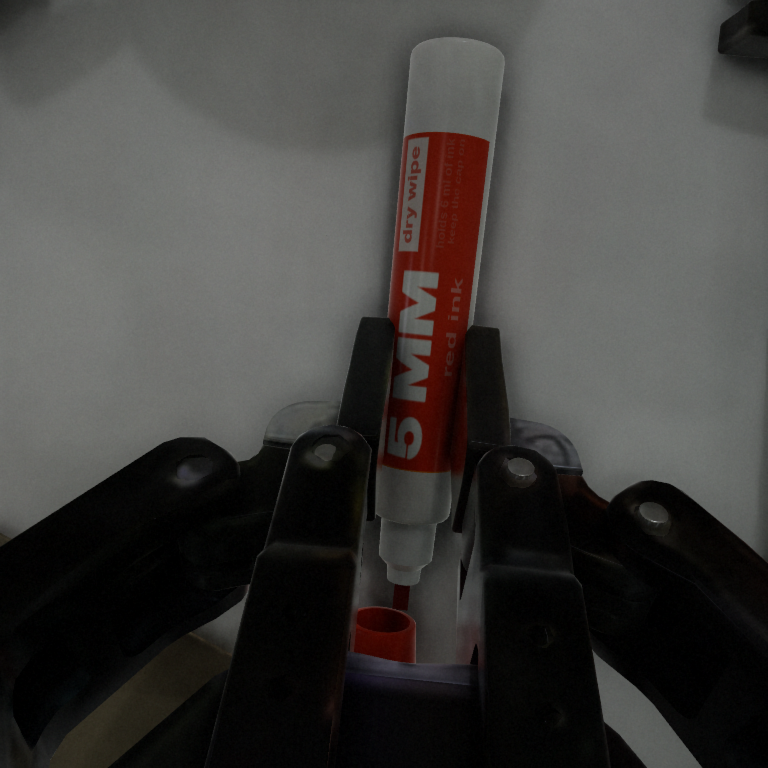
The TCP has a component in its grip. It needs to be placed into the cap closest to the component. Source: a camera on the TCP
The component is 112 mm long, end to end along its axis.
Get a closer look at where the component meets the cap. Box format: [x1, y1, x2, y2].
[270, 420, 510, 660]
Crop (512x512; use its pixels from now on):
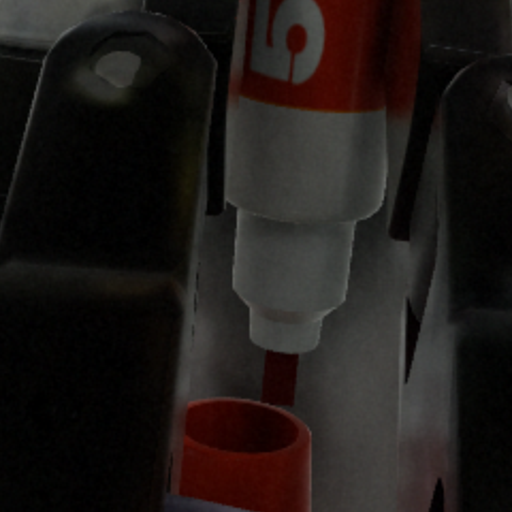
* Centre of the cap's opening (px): (238, 426)
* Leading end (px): (277, 398)
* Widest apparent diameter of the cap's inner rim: 120 px
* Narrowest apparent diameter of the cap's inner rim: 50 px
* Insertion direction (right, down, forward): [-0.10, 0.99, 0.08]
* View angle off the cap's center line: 67 deg
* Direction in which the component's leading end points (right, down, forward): [-0.10, 0.99, 0.11]
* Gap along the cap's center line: 4.1 mm
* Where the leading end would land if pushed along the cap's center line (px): (273, 438)
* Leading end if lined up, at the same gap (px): (242, 387)
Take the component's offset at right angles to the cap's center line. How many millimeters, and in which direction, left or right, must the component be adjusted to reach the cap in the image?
3.6 mm, left
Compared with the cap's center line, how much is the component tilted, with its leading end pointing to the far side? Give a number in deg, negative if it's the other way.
2
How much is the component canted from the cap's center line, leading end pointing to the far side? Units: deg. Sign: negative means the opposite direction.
2
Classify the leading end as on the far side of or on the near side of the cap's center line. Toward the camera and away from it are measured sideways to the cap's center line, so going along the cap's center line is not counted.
Near side
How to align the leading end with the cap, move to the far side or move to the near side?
Far side
